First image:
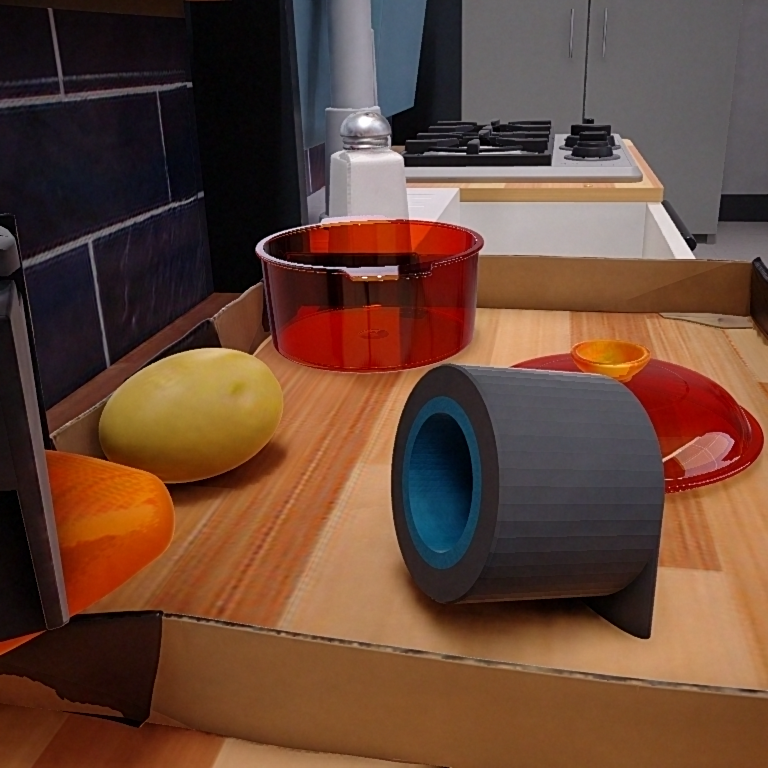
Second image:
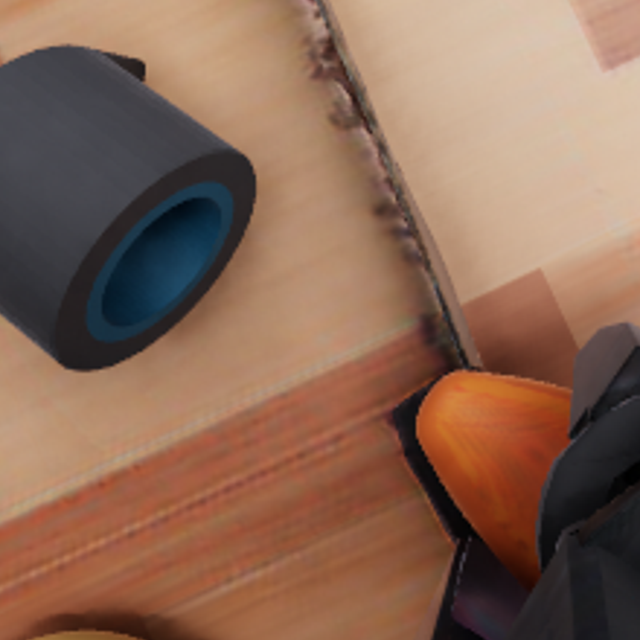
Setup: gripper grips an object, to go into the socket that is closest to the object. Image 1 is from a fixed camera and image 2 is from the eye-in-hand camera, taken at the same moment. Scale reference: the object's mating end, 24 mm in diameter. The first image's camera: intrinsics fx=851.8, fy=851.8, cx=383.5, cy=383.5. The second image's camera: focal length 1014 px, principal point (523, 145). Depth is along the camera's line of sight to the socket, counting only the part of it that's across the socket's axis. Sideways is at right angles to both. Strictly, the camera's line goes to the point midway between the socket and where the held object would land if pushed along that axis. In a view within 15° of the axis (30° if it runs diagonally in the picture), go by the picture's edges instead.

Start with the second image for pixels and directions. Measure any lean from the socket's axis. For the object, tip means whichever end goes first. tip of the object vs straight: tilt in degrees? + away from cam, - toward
-13°
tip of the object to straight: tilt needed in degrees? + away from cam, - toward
+13°
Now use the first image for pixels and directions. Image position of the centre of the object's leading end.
(174, 509)
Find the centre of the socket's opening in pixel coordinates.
(438, 481)
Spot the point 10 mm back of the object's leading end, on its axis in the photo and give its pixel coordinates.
(107, 522)
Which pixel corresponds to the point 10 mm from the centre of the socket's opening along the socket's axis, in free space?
(389, 481)
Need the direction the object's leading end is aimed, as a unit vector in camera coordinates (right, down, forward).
[0.94, -0.15, 0.32]
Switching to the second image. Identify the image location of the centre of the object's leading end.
(426, 395)
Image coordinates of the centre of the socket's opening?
(164, 262)
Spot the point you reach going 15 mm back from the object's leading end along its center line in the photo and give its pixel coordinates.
(505, 448)
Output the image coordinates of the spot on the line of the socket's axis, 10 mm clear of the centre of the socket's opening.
(208, 295)
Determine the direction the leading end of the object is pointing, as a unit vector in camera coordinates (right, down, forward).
[-0.83, -0.55, 0.02]
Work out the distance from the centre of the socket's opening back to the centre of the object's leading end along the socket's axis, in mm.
49.9 mm
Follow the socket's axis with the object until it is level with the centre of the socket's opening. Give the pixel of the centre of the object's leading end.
(194, 223)
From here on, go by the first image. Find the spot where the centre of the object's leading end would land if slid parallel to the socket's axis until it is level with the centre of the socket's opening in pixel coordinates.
(454, 508)
